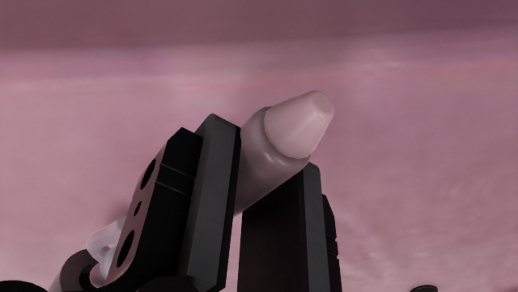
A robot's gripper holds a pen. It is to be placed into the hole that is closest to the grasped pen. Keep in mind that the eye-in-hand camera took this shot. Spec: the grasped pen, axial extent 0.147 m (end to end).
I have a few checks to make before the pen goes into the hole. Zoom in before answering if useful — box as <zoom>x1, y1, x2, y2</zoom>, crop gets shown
<zoom>40, 192, 140, 292</zoom>
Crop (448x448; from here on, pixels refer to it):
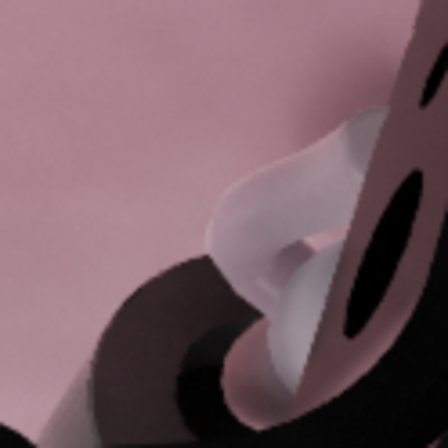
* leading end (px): [274, 379]
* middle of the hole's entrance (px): [253, 389]
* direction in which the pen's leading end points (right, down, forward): [-0.55, 0.43, 0.72]
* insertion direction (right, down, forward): [-0.55, 0.61, 0.57]
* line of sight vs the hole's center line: 29°
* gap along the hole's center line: 3 mm
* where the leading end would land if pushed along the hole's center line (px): [263, 394]
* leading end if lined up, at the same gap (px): [265, 374]
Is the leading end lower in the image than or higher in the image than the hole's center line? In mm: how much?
0 mm
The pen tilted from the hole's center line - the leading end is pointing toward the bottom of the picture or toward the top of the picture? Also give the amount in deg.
up, 13°
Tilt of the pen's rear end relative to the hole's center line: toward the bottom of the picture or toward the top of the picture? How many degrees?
down, 13°
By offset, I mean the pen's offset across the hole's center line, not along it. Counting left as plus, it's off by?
-1 mm
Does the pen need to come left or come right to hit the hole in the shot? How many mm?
Left, 1 mm
